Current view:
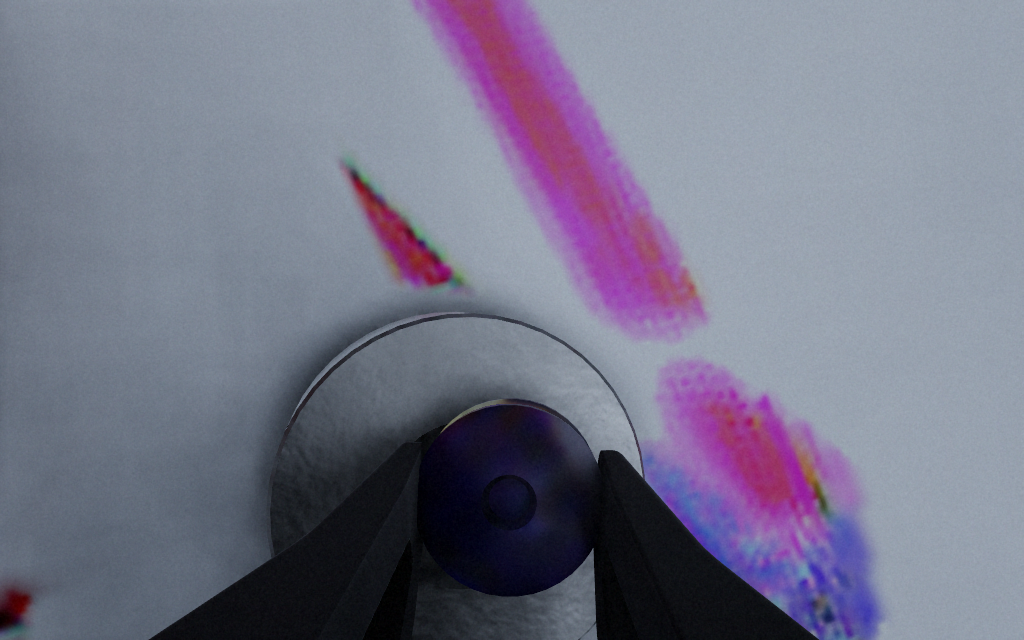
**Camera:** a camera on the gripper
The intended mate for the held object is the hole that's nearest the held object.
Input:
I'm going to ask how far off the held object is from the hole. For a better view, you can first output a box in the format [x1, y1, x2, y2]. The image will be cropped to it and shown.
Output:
[310, 200, 750, 640]
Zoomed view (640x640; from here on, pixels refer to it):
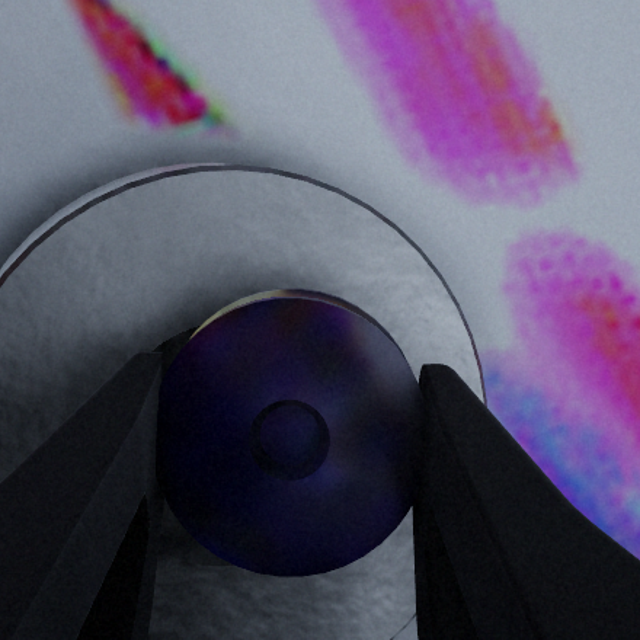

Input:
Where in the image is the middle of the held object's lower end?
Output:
(291, 414)

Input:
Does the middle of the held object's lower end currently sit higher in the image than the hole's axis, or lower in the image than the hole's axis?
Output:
higher

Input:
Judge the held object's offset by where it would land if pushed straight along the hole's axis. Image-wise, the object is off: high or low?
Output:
High

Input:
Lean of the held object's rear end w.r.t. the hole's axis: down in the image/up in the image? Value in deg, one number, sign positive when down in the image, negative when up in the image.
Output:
-1

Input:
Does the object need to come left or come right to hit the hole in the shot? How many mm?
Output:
Left, 6 mm

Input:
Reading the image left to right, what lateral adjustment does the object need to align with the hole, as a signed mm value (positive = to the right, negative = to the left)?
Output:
-6 mm

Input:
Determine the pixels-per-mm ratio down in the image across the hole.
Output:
8.6

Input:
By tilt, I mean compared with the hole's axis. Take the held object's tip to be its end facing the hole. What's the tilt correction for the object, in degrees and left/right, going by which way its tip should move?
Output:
14° left

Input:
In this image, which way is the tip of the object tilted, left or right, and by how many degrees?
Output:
Right, 14 degrees

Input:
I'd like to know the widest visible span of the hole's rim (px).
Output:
251 px

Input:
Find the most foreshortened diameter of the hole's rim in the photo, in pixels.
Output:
235 px

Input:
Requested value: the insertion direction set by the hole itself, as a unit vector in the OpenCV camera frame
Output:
[-0.22, -0.02, 0.98]

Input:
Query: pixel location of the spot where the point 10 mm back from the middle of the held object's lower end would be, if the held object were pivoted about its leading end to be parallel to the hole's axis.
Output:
(313, 438)

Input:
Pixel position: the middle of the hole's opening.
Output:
(228, 444)

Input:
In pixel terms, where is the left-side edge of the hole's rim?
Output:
(103, 451)

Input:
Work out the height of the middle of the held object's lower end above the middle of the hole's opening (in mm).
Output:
8 mm

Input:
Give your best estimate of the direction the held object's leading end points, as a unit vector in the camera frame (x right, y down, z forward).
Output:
[0.02, 0.00, 1.00]

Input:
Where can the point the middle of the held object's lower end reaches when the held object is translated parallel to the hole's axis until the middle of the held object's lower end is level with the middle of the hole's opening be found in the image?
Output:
(276, 397)
